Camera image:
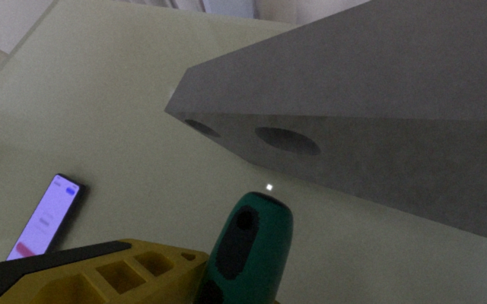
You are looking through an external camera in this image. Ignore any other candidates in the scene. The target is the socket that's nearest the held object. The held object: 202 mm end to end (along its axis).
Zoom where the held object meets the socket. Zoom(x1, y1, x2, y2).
zoom(180, 74, 410, 304)
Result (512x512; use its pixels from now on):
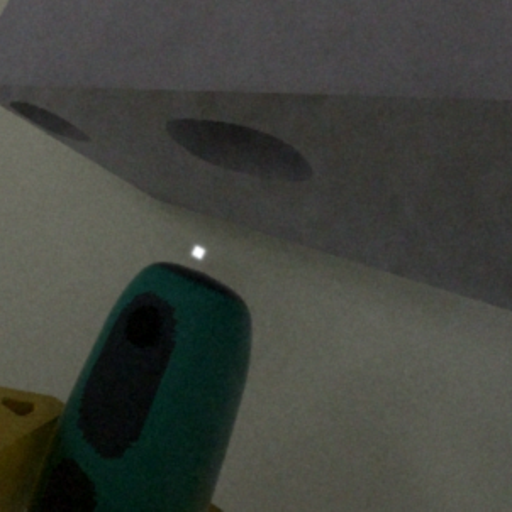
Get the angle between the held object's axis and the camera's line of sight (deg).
89°
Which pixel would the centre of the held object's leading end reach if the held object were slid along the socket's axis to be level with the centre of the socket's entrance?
[246, 157]
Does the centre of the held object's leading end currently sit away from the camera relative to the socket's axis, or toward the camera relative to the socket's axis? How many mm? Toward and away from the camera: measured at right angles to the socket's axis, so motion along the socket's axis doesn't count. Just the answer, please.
Away, 1 mm
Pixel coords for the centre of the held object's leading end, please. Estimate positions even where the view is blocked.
[202, 272]
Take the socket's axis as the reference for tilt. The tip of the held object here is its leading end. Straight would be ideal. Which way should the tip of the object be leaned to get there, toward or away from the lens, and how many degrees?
Toward the lens, 2°
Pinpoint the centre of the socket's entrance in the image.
[234, 151]
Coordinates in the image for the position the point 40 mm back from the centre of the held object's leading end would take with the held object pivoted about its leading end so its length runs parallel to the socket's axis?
[123, 475]
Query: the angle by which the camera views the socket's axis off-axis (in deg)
72°
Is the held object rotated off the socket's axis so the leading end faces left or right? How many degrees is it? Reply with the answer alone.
0°
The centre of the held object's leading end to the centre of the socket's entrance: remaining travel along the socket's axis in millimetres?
26 mm
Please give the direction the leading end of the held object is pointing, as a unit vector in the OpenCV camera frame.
[0.40, -0.90, 0.20]
